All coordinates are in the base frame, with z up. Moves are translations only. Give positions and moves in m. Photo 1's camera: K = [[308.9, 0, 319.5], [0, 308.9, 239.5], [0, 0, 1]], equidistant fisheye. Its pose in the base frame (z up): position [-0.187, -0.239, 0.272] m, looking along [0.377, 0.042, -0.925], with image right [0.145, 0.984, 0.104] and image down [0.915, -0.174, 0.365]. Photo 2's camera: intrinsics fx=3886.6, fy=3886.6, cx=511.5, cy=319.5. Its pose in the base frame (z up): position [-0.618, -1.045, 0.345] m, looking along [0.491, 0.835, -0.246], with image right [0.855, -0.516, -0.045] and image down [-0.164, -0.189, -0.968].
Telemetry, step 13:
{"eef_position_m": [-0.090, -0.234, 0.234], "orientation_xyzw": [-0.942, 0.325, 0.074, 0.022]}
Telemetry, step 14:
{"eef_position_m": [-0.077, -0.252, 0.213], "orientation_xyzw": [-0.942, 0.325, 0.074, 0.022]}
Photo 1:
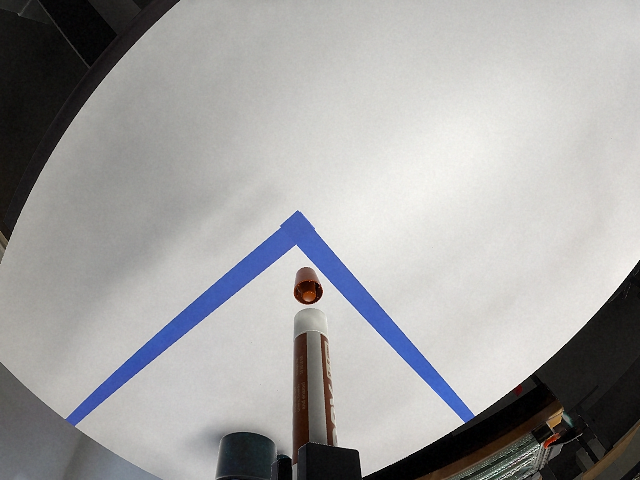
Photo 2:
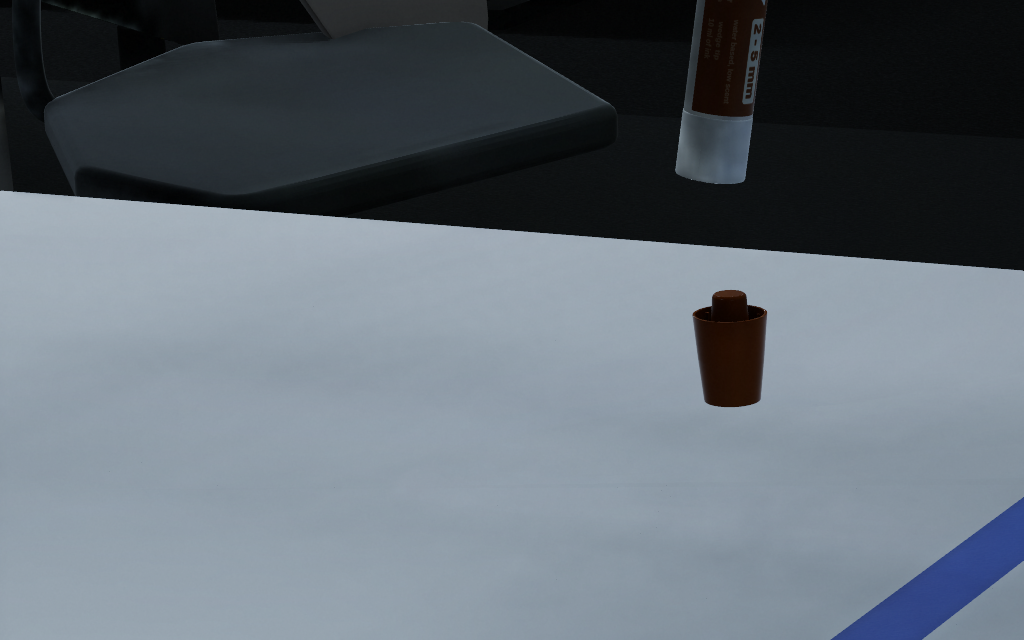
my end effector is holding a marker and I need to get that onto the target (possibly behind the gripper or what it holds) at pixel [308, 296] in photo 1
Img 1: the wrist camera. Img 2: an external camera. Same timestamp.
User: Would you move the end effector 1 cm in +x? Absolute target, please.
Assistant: [-0.067, -0.252, 0.213]
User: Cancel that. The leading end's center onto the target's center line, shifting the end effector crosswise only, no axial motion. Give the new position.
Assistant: [-0.072, -0.251, 0.213]
